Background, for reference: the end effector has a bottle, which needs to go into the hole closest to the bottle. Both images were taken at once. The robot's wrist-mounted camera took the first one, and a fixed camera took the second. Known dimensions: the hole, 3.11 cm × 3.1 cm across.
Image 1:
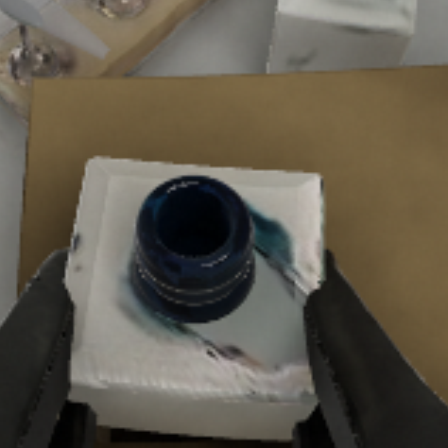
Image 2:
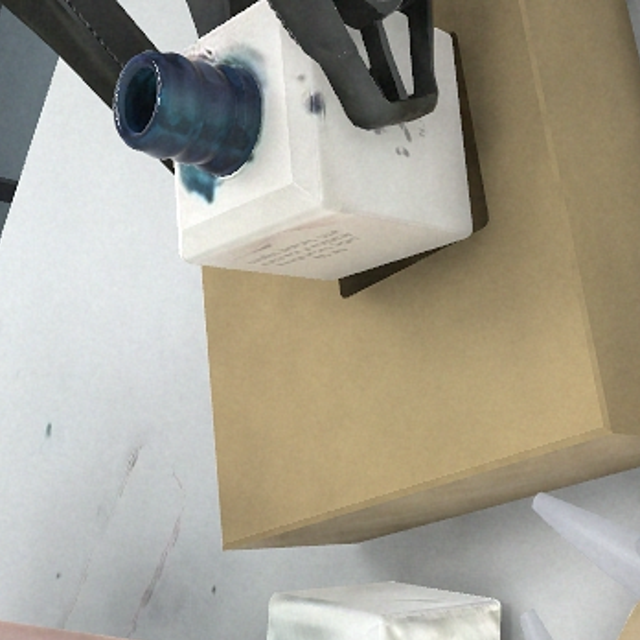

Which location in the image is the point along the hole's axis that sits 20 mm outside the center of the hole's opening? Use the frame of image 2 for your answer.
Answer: [287, 132]

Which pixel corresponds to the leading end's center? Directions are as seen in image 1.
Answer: [196, 339]

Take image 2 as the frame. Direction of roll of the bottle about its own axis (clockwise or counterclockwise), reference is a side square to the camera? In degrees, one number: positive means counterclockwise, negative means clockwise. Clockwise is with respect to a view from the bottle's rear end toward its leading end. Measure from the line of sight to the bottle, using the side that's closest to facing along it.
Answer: 27

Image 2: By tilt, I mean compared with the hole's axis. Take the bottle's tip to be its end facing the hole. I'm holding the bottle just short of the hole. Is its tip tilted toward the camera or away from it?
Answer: Away from the camera.

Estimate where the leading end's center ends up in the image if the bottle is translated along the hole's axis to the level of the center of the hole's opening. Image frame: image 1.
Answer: [196, 341]

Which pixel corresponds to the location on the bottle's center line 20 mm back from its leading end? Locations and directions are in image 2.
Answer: [282, 136]

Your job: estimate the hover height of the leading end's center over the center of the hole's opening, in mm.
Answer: 1.6 mm

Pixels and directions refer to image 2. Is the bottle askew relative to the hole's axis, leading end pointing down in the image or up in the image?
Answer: Up

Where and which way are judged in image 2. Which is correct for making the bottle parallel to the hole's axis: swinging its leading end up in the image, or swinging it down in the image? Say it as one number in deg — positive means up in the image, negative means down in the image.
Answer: -3

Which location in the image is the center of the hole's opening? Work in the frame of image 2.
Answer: [396, 169]

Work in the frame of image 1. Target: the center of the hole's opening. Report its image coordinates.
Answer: [199, 340]

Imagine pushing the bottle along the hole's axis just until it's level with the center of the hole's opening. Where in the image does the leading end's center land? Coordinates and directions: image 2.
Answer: [398, 166]

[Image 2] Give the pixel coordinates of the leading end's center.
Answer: [390, 163]

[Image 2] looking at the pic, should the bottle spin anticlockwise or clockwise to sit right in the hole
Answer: anticlockwise

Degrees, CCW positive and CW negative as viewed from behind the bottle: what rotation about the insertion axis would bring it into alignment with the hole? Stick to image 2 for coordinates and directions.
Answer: 8°

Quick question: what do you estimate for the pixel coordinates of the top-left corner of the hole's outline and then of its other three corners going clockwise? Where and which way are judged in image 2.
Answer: [319, 124], [455, 28], [490, 224], [341, 301]

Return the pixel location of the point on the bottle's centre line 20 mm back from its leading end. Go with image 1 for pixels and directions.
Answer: [195, 293]

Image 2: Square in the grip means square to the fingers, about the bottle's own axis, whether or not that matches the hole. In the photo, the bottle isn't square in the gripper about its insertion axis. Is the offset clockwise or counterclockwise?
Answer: Clockwise

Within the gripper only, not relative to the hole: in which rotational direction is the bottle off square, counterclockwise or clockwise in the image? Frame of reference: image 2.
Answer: Clockwise

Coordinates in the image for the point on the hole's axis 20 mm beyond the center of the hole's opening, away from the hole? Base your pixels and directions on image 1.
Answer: [201, 306]

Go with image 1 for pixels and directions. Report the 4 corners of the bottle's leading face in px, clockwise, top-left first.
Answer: [109, 241], [301, 255], [296, 442], [80, 423]

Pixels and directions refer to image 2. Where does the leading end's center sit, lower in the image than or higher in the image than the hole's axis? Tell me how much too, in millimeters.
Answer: Higher, 0.5 mm

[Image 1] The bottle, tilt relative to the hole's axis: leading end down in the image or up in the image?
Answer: Down

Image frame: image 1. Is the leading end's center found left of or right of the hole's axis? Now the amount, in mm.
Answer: Left, 0.4 mm
